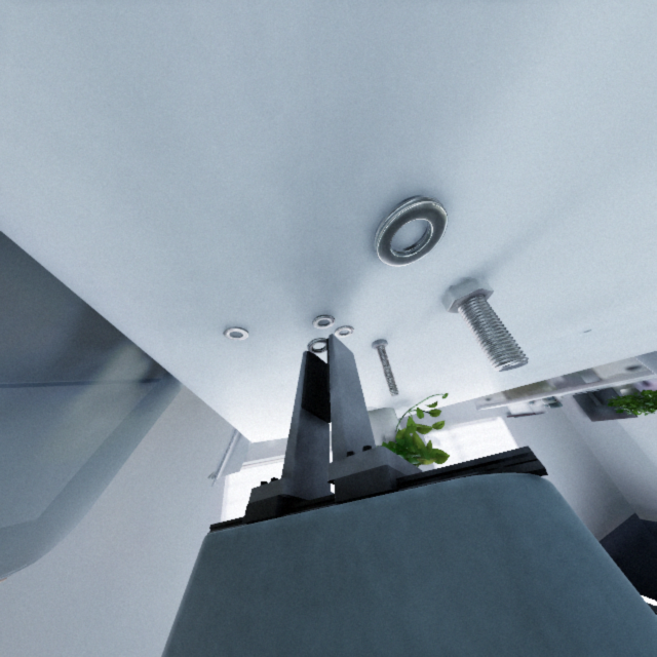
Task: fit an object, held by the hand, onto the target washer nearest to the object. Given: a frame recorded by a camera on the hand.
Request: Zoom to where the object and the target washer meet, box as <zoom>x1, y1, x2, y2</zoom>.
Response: <zoom>280, 290, 390, 400</zoom>
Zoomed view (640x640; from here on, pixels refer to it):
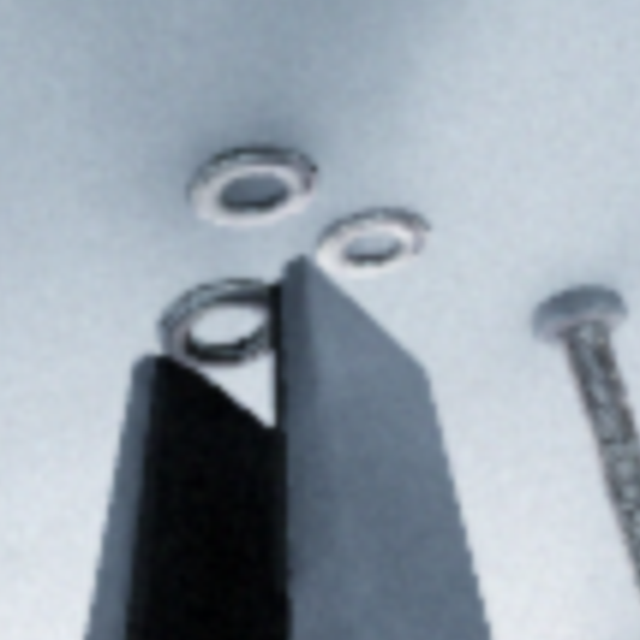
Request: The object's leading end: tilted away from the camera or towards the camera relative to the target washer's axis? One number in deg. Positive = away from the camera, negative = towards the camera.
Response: 10
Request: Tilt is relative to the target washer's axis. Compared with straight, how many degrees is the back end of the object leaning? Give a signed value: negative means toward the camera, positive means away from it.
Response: -10°
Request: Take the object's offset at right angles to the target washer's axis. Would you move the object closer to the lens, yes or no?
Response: Yes
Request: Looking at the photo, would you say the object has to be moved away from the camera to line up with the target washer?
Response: No
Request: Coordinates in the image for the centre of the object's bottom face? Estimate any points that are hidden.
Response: (225, 321)
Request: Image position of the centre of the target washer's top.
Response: (254, 193)
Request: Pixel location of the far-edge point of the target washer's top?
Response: (258, 227)
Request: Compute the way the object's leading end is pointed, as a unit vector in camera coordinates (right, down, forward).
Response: [-0.18, -0.74, 0.65]
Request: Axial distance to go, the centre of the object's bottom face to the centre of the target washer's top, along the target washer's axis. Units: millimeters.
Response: 18 mm
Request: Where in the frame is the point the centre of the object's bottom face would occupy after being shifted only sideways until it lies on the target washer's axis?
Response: (271, 302)
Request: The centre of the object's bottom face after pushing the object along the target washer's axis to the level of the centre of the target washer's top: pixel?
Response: (211, 212)
